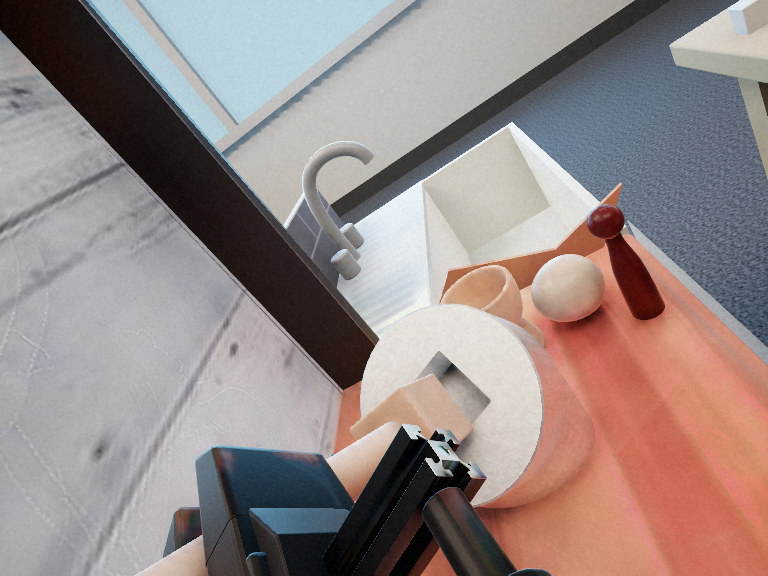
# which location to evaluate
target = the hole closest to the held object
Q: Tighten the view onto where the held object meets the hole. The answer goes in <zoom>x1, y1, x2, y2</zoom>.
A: <zoom>240, 270, 540, 570</zoom>
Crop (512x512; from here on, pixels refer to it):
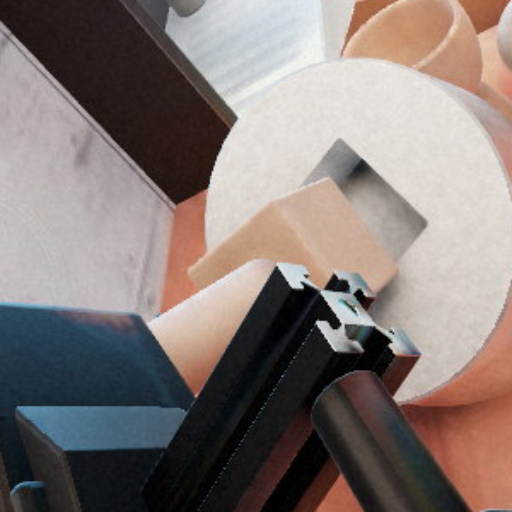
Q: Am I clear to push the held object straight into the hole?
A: Not yet. Swing the held object's rear end 10° toward the top of the picture and 4° away from the viewer, pivoting on its leading end. Roll it 13° anticlockwise, as seen from its rear end. Move the held object 6.1 mm toward the top of the picture and 3.7 mm toward the viewer. Then push it straight in.
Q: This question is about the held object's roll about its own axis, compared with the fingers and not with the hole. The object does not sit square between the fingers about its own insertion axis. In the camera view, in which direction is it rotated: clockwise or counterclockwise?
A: Clockwise
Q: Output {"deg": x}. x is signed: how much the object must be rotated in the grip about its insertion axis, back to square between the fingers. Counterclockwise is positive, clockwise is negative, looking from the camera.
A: {"deg": 18}
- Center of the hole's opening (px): [344, 225]
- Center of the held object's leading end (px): [323, 253]
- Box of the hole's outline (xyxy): [267, 136, 430, 318]
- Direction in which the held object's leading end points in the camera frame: [0.44, 0.01, 0.90]
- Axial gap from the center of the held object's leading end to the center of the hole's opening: 5.0 mm
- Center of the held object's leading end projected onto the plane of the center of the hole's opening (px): [333, 252]
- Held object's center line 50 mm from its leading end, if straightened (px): [202, 267]
